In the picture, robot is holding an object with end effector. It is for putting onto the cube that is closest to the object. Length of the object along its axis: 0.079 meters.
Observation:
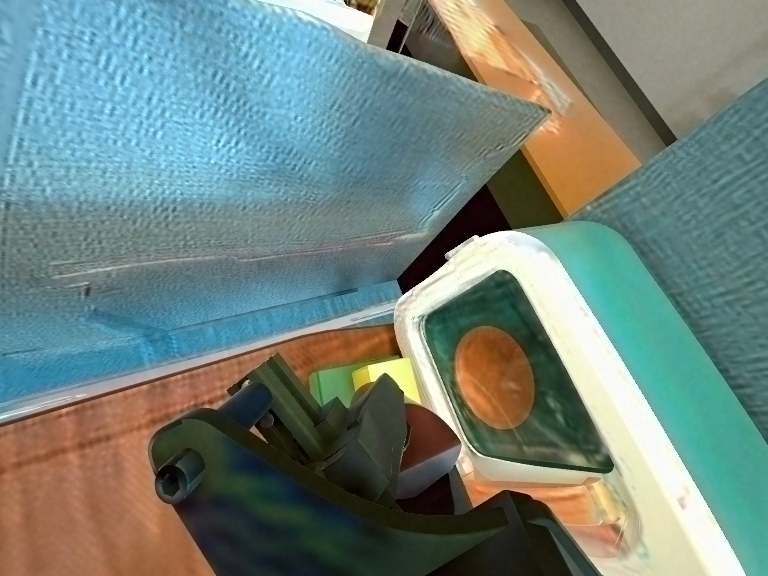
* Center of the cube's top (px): [395, 386]
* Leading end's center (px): [374, 407]
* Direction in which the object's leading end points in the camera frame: [-0.20, 0.19, 0.96]
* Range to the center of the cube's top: 18.2 cm
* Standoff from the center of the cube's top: 4.6 mm
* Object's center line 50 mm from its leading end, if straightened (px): [422, 404]
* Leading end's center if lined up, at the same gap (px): [398, 385]
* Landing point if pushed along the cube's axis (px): [371, 407]

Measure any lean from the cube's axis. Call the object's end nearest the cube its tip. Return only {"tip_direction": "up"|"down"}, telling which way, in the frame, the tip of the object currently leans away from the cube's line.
{"tip_direction": "up"}

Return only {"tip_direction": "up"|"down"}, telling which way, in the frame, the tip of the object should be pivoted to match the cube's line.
{"tip_direction": "down"}

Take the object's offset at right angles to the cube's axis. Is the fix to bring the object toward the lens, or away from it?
Away from the lens, 16.2 mm.

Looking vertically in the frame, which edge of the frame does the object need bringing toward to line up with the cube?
The top edge

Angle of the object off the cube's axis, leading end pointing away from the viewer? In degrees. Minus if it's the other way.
14

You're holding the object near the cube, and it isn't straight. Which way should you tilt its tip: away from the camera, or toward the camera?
toward
